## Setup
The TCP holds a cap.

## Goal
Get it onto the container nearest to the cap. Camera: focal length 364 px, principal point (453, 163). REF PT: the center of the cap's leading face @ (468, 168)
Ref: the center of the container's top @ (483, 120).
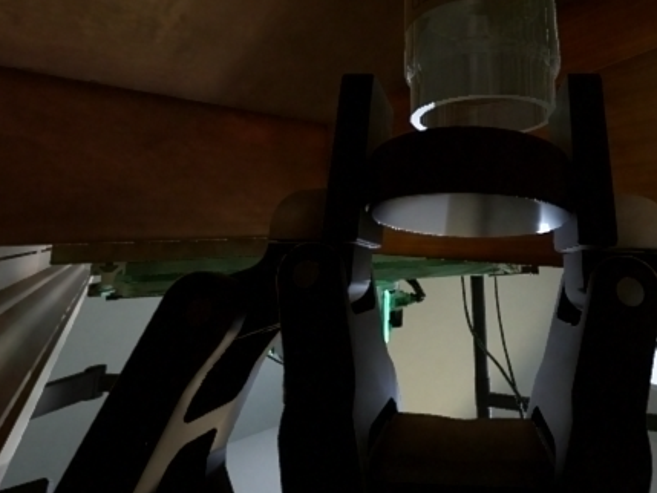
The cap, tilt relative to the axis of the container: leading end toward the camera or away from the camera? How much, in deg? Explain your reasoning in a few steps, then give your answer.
If it were straight, the cap would be seen about 81° from end-on
It's seen about 70° from end-on
Its back end leans 81 - 70 = 11° toward the camera, so its leading end points away from the camera
=> away, 11 degrees
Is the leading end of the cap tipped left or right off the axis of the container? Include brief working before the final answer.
Leading end at (468, 168)
10 mm back along its center line: (467, 211)
If it were straight, that would be at (470, 212)
The difference has a component of 2.2 px left
At about 4.5 px/mm, that's 2.2 / 4.5 = 0.5 mm
Its back end leans asin(0.5 / 10) = 3° that way, so its leading end points right
=> right
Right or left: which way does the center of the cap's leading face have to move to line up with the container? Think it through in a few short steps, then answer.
Leading end at (468, 168), container at (483, 120)
Gap along the axis ≈ 14.8 mm
Pushed straight on, it lands at (466, 106)
Its miss has a component of 16.2 px left
Scale that way ≈ 3.96 px/mm
Offset = 16.2 / 3.96 = 4.1 mm
=> right
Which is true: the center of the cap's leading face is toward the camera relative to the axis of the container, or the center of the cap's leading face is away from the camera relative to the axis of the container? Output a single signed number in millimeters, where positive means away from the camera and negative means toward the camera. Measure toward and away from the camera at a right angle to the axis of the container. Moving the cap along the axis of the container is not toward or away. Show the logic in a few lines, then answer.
Leading end at (468, 168), container at (483, 120)
Gap along the axis ≈ 14.8 mm
Pushed straight on, it lands at (466, 106)
Its miss has a component of 14.8 px toward the camera
Scale that way ≈ 1.2 px/mm
Offset = 14.8 / 1.2 = 12.3 mm
=> -12.3
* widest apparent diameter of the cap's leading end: 198 px
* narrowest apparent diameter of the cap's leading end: 70 px
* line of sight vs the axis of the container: 74 degrees
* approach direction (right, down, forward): [-0.03, -0.98, 0.17]
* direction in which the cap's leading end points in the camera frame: [0.03, -0.93, 0.36]
